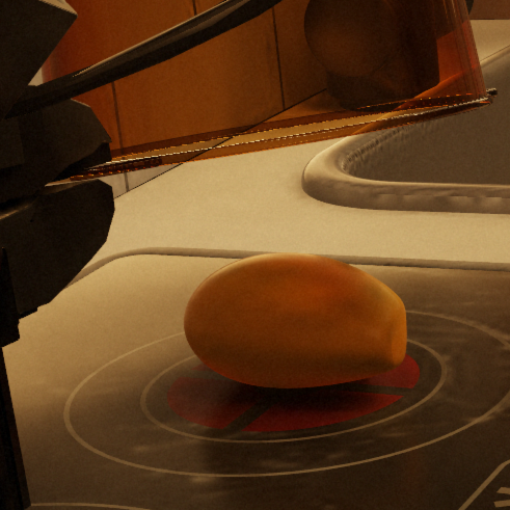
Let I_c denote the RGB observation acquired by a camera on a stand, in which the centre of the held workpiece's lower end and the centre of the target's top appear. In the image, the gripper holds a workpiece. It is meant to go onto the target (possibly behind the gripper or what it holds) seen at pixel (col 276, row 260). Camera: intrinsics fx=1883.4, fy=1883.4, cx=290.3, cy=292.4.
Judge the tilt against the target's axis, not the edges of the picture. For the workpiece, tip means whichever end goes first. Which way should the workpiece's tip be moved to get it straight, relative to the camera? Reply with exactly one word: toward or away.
away

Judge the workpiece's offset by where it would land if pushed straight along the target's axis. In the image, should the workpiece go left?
Yes

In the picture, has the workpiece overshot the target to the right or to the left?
It has overshot to the right.

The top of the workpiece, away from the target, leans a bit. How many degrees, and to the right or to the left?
3° to the left

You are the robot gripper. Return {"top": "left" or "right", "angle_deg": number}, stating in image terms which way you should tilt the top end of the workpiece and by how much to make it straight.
{"top": "right", "angle_deg": 3}

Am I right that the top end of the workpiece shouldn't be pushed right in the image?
No

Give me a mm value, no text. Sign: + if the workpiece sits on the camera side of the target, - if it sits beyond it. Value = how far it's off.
3.6

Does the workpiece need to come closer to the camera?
No.

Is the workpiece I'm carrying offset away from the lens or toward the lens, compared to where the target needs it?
It's offset toward the lens.
